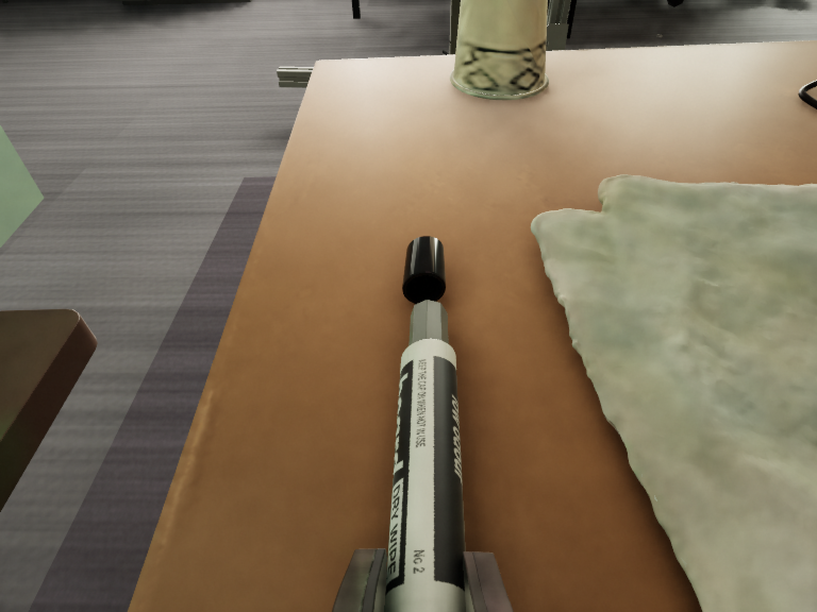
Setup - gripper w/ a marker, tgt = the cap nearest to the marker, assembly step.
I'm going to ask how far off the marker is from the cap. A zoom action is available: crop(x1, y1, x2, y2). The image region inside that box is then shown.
crop(320, 230, 530, 440)
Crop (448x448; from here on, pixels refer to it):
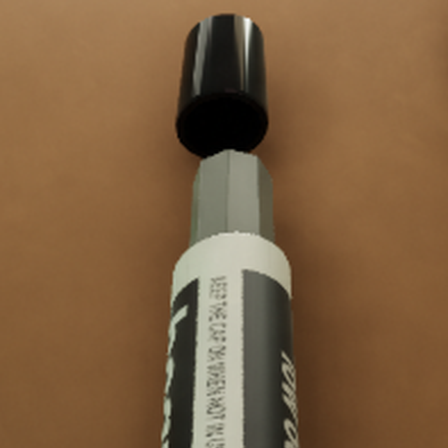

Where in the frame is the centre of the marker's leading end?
(232, 180)

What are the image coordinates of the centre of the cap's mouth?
(222, 127)

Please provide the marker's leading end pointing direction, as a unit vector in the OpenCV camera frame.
[0.04, -0.59, 0.81]

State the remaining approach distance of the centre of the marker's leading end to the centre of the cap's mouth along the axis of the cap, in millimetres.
14.3 mm

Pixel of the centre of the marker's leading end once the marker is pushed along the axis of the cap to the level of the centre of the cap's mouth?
(233, 126)

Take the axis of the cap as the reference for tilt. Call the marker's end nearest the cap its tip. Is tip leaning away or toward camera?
away

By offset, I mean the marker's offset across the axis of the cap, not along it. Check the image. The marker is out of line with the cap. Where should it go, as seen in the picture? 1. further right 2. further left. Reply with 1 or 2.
2

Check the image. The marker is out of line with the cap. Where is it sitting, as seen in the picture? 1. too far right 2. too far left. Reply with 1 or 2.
1

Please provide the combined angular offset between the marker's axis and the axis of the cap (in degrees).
8

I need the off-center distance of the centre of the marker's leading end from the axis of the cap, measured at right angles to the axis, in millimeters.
2.1
